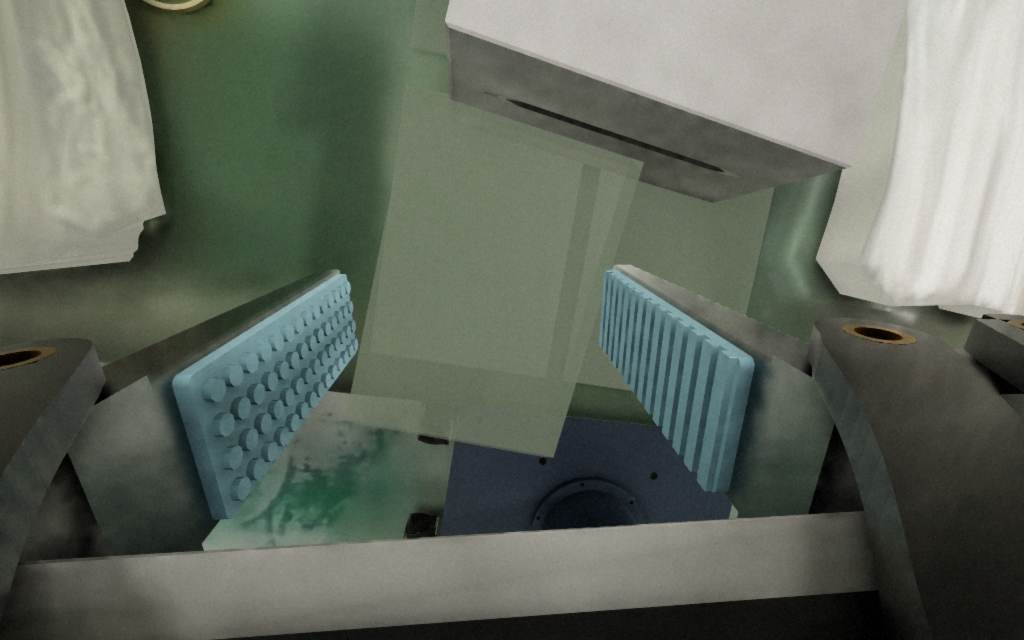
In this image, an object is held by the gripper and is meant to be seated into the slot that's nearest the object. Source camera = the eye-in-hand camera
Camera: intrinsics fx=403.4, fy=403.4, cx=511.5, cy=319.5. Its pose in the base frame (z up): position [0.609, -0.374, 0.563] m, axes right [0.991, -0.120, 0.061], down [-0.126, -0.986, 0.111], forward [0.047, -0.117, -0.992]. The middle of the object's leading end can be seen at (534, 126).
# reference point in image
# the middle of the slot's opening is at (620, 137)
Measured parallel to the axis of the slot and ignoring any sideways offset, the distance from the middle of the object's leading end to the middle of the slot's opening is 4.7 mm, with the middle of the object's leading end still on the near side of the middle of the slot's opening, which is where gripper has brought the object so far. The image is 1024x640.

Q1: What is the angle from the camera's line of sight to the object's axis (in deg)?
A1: 74.5

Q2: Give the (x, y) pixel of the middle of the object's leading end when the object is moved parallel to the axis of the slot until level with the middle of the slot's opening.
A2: (538, 108)

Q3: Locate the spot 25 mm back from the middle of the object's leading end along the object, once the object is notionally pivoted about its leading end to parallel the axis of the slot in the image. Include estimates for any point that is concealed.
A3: (509, 220)

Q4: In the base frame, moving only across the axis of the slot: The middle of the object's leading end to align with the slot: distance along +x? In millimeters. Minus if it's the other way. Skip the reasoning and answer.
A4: 21.9

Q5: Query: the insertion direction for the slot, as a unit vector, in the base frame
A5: [0.37, 0.93, 0.00]

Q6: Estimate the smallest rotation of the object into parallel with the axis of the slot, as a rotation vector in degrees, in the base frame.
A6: [-4, 2, 0]

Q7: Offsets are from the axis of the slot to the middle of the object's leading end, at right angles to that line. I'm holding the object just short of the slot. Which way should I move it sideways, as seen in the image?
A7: Right.

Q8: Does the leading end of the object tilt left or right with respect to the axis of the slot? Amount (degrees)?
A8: 0.5° right

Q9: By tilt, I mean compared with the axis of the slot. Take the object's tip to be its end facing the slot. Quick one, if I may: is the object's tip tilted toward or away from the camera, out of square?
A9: Toward

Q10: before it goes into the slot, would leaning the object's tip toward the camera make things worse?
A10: yes

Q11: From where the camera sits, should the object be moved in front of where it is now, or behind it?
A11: behind

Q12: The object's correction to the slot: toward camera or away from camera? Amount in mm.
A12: Away from camera, 5.5 mm.
